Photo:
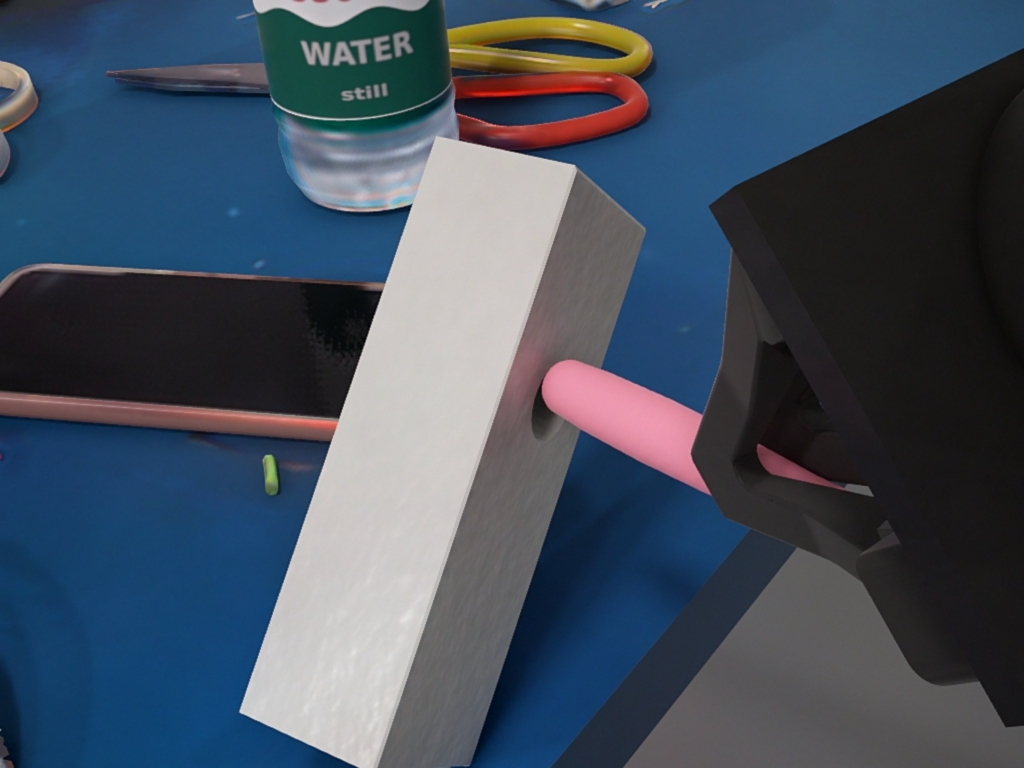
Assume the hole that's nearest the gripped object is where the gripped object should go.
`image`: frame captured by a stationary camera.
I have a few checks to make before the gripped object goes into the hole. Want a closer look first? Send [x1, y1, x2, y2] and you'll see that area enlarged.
[460, 200, 770, 510]
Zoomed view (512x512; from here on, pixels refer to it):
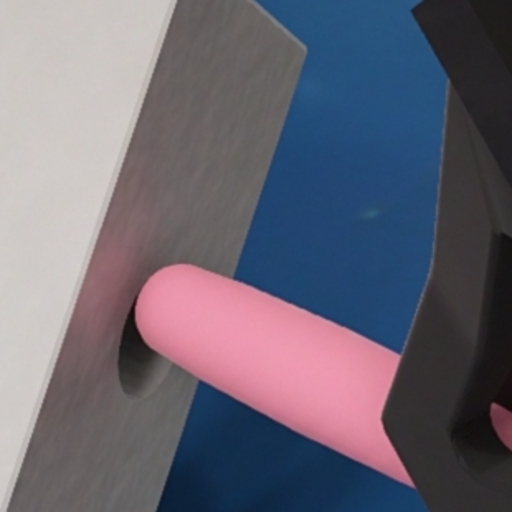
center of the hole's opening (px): (153, 334)
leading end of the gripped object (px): (167, 304)
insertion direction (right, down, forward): [-0.85, -0.25, 0.46]
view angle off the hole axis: 64.7°
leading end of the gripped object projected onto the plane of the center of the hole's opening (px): (140, 296)

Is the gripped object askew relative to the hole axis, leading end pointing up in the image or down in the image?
up

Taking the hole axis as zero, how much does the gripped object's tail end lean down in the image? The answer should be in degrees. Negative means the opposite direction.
+7.0

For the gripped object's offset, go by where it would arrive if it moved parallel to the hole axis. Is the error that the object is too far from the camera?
No

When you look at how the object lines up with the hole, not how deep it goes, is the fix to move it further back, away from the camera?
Yes

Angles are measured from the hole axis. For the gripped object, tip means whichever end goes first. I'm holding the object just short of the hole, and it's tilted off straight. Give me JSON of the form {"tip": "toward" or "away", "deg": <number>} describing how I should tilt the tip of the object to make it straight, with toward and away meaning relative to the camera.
{"tip": "toward", "deg": 21.3}

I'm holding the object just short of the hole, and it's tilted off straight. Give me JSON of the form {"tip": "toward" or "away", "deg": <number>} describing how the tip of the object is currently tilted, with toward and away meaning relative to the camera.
{"tip": "away", "deg": 21.3}

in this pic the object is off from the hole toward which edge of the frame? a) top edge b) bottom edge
a
